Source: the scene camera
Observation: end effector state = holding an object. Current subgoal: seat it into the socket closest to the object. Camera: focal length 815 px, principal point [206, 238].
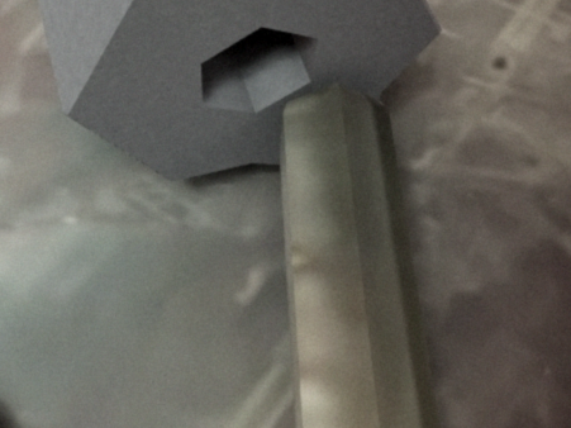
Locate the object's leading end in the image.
[331, 120]
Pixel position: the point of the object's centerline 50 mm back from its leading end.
[357, 358]
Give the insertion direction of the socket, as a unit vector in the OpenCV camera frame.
[-0.26, -0.86, 0.44]
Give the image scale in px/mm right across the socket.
5.8
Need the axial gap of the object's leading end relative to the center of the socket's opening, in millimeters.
3.2 mm
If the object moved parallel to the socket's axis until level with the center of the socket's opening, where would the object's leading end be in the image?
[325, 107]
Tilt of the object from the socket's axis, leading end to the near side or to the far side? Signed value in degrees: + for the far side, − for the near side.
12
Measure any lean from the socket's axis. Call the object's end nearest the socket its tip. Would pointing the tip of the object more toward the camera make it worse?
No
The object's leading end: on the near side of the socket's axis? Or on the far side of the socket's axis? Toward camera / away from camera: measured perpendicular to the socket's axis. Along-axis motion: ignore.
far side
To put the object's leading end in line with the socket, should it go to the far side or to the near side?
near side
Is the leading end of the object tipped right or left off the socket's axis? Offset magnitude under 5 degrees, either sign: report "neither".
right
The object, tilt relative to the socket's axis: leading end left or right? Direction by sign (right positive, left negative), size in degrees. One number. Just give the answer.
12
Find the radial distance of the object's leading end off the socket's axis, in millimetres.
20.6 mm
